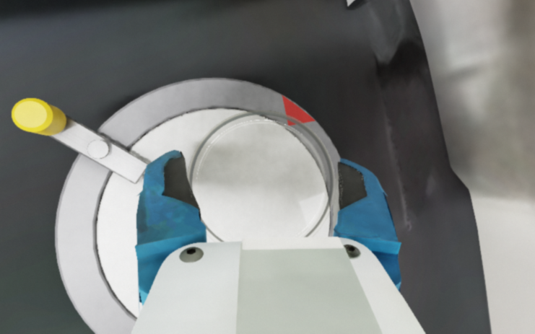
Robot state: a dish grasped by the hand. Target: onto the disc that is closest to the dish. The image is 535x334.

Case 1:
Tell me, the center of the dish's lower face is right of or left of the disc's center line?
right
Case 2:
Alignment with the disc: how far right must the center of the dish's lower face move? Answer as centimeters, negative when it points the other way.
-1.87
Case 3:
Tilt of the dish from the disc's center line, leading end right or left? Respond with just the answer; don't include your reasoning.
right
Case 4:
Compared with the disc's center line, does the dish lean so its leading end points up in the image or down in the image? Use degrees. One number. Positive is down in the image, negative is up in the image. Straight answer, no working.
+10
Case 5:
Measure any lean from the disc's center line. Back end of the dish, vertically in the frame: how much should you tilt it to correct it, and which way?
10°, down
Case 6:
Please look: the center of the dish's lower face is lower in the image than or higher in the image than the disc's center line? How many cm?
3.13 cm higher
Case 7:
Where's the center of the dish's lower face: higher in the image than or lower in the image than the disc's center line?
higher
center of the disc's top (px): (228, 223)
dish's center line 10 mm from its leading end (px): (262, 180)
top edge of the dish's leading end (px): (261, 119)
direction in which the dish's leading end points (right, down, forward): [-0.06, 0.18, 0.98]
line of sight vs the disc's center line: 15°
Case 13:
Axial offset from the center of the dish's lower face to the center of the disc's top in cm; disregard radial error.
Unclear when looking along the axis: roughly 1.20 to 3.50 cm. A look from the side would settle it.
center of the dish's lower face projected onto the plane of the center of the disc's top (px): (253, 180)
